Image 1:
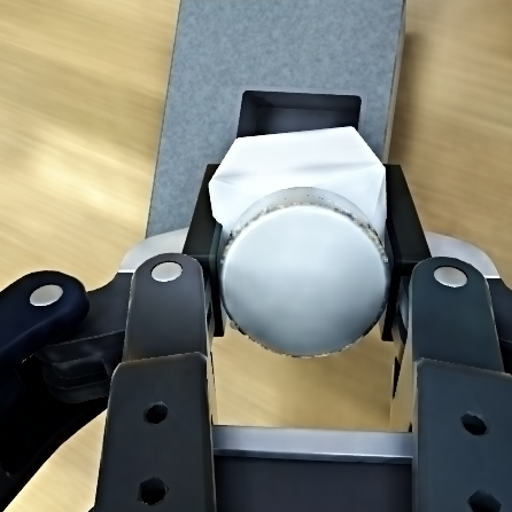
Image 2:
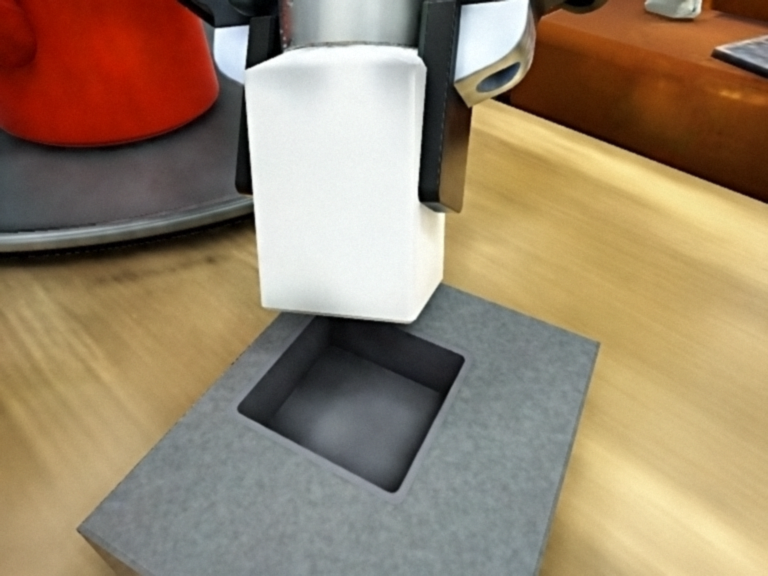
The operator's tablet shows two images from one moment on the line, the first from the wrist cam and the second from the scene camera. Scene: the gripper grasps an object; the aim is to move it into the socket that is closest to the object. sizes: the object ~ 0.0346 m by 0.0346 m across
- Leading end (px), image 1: (298, 189)
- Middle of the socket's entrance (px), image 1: (292, 152)
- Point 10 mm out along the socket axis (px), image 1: (285, 146)
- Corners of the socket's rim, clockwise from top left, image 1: (243, 90), (362, 95), (344, 220), (226, 206)
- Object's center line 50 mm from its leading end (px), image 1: (302, 255)
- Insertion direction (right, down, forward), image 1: [0.29, 0.06, 0.96]
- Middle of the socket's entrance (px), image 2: (357, 382)
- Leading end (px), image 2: (360, 294)
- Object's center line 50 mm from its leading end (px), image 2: (355, 69)
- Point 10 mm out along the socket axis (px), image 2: (358, 355)
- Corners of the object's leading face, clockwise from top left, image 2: (259, 310), (321, 271), (443, 280), (414, 326)
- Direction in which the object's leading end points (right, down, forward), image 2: [0.00, 0.96, 0.29]
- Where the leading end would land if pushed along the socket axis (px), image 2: (358, 333)
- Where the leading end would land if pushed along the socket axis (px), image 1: (307, 195)
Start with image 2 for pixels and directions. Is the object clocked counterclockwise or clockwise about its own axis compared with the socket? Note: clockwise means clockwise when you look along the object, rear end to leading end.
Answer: Counterclockwise
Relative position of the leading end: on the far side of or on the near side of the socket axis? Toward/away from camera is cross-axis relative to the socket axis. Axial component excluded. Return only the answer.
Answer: Far side
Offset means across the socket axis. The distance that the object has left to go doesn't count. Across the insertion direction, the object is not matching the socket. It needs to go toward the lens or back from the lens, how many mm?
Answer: Toward the lens, 15.4 mm.
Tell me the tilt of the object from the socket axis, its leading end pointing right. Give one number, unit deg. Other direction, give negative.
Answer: 3
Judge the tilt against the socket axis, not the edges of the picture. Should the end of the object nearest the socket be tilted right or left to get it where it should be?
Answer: left
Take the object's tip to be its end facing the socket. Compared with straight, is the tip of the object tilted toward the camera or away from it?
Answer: The tip is tilted 27° toward the camera.
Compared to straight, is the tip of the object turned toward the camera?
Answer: Yes
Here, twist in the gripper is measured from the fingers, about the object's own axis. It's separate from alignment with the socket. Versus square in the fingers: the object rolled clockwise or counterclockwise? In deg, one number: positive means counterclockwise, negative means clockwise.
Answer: 6
